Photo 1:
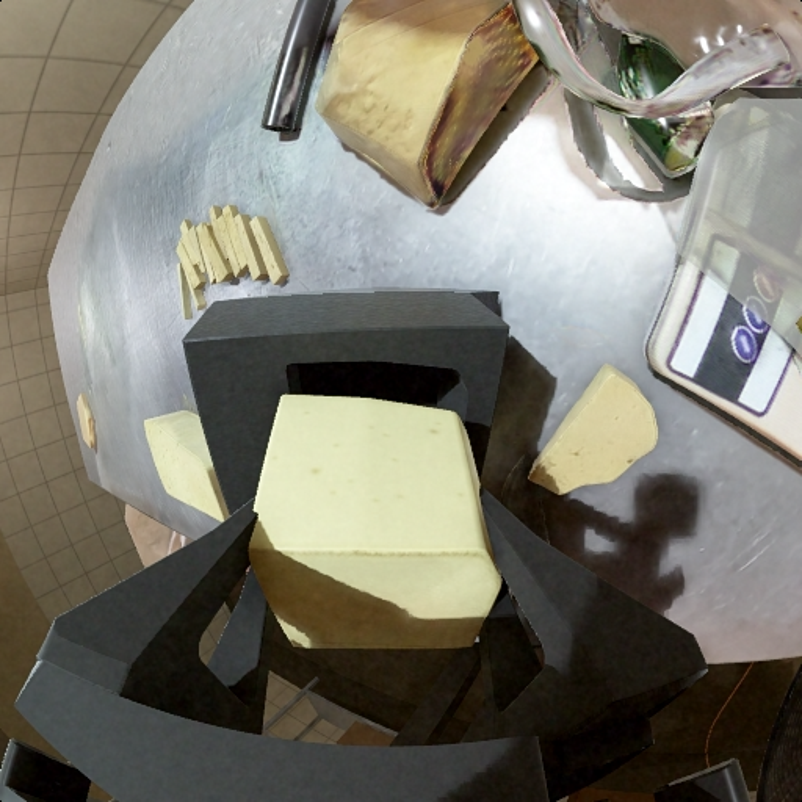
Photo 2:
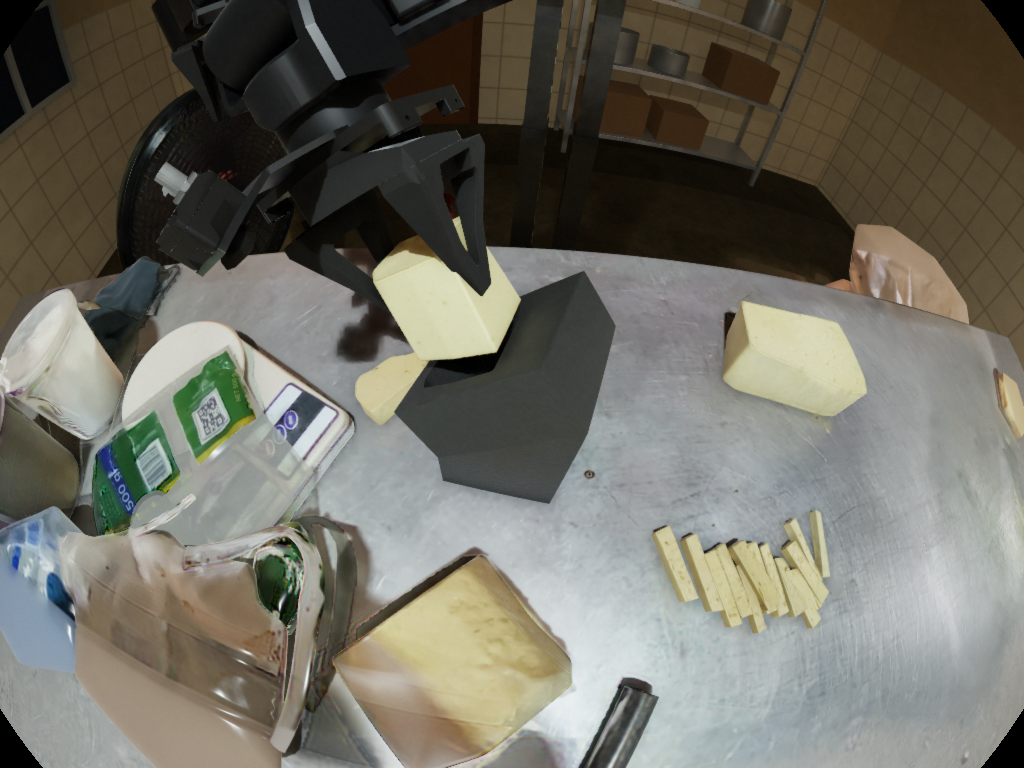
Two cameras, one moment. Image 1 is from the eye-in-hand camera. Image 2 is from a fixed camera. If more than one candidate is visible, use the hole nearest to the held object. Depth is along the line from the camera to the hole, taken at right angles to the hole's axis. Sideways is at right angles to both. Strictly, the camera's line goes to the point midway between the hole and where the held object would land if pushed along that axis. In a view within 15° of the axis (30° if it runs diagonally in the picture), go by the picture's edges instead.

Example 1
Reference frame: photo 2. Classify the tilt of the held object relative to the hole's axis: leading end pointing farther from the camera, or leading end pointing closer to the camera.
farther
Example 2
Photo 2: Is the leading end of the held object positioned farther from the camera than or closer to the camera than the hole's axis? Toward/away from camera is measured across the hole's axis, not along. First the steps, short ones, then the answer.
Photo 2: leading end at (467, 333), hole at (467, 355)
Photo 1: leading end at (376, 457), hole at (381, 423)
Let g be the gap along the axis, d the offset away from photo 2's camera, and s the offset to the right in photo 2
s ≈ 7.4 mm
In photo 2 it looks 10.0 mm out along the axis: 0.94 g + 0.34 d - 0.01 s = 10.0
In photo 1 it looks -4.6 mm across the axis (right is positive): 0.51 d - 0.86 s = -4.6
Solving: g = 9.5 mm, d = 3.5 mm
So: farther
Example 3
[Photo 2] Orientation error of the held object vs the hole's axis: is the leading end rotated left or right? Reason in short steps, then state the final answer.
Leading end at (467, 333)
50 mm back along its center line: (424, 261)
If it were straight, that would be at (414, 265)
The difference has a component of 9.7 px right
At about 1.85 px/mm, that's 9.7 / 1.85 = 5.2 mm
Its rear end leans asin(5.2 / 50) = 6° that way, so its leading end points left
So: left
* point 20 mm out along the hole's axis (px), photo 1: (390, 458)
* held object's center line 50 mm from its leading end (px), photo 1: (372, 577)
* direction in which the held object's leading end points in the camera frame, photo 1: [-0.02, -0.50, 0.87]
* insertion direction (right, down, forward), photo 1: [-0.18, -0.51, 0.84]
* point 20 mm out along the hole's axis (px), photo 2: (447, 329)
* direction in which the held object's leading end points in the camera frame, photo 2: [0.42, 0.72, 0.55]
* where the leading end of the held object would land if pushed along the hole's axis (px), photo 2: (476, 345)
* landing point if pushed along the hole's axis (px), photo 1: (373, 441)
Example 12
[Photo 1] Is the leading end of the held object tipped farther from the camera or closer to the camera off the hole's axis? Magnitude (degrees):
farther, 3°
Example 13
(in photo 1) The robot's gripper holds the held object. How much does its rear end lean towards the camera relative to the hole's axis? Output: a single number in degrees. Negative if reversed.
+3
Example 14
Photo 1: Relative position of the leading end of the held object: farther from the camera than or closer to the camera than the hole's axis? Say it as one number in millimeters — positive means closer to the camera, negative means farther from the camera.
-6.9
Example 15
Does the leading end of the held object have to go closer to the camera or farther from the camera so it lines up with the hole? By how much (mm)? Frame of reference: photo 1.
closer, 6.9 mm
